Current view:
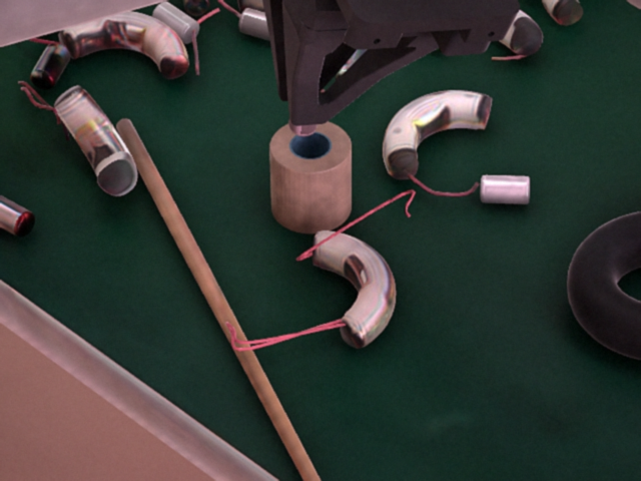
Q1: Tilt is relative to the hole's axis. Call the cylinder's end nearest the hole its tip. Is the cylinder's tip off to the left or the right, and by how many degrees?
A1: The left, 5°

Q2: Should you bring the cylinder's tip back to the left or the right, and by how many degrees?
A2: The right, 5°

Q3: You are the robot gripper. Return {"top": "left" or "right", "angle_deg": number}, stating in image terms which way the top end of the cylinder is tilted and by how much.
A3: {"top": "right", "angle_deg": 5}

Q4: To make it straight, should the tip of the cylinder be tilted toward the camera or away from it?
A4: The tip should be tilted 8° toward the camera.

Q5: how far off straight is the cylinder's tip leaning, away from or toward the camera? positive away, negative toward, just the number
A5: +8°

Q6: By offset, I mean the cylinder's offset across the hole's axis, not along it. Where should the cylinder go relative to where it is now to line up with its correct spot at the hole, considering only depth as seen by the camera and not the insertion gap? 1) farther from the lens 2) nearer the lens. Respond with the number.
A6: 1

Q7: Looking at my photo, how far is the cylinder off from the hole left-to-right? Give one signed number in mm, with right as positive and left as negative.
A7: -2.9 mm

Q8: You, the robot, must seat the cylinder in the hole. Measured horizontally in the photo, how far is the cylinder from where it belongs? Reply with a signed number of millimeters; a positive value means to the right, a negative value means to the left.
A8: -2.9 mm
